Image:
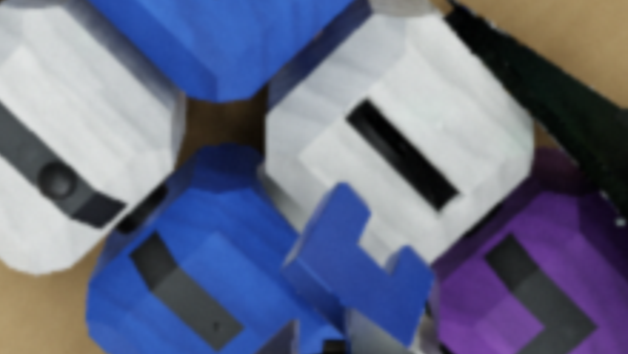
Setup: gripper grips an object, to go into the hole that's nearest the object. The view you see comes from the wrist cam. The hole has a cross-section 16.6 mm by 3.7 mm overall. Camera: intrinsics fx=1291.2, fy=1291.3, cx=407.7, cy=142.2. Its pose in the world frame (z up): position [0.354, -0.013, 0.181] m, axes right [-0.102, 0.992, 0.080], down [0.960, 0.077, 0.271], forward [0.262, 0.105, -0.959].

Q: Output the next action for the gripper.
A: Tilt the object's back end 16° right and 3° towards the camera, pivoting on its leading end. Move the object 0.004 m right and 0.005 m towards the camera. Then guide it straight in.
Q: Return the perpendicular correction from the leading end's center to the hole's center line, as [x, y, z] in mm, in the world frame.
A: [-6.2, 2.2, 0.0]
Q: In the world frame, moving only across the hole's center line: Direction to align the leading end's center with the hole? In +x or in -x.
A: -x
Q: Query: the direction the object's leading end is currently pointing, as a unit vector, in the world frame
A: [-0.14, 0.24, -0.96]
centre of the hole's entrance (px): (403, 157)
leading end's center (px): (384, 225)
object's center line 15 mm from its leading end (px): (357, 285)
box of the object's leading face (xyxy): [333, 175, 435, 274]
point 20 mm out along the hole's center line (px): (417, 209)
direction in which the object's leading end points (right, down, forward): [0.18, -0.37, 0.91]
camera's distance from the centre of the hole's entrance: 15.8 cm
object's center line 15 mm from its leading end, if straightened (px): (393, 272)
